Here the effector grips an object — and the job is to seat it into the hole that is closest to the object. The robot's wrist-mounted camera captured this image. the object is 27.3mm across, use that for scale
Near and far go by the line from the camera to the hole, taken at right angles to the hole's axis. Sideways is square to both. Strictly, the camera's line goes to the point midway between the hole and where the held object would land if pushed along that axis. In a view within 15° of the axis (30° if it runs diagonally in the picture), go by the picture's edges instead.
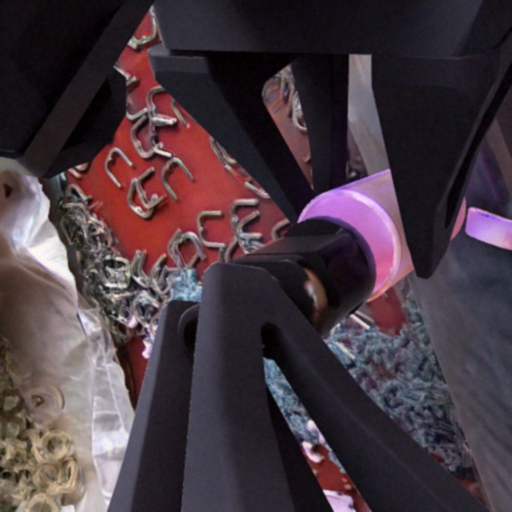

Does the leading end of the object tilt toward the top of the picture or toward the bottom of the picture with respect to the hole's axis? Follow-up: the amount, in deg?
1° up
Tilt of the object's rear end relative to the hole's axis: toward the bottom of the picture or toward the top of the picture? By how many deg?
1° down
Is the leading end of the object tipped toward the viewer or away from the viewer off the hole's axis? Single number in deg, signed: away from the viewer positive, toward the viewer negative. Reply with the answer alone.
+1
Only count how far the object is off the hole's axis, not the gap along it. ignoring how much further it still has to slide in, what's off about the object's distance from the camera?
it's too far
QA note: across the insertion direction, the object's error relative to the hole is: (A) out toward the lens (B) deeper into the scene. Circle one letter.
B
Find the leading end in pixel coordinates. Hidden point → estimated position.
[329, 265]
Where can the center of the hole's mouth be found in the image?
[343, 248]
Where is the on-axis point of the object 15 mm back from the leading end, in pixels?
[301, 282]
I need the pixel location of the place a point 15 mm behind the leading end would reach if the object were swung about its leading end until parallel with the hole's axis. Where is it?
[299, 282]
